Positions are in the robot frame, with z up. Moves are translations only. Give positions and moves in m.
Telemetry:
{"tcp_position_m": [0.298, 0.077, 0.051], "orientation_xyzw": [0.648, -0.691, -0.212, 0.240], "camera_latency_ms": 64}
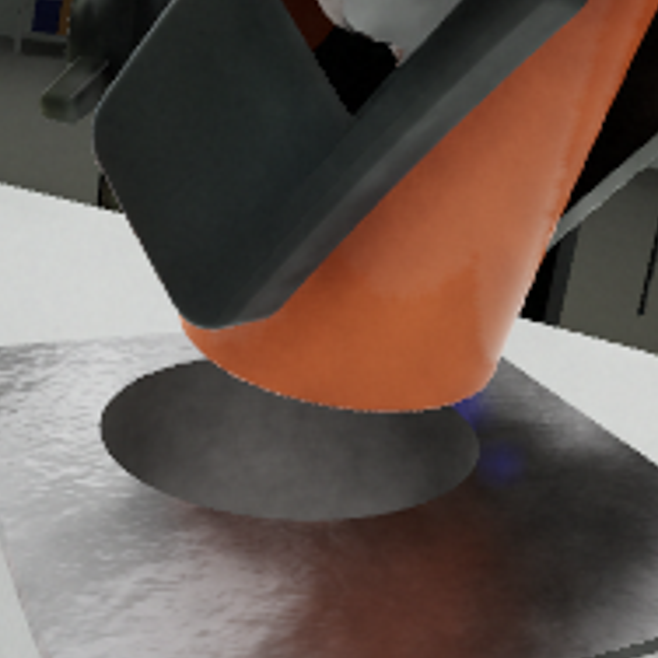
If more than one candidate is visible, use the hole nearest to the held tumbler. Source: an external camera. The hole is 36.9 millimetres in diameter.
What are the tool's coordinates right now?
[0.298, 0.077, 0.051]
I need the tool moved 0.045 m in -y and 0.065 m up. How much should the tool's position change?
[0.000, -0.045, 0.065]
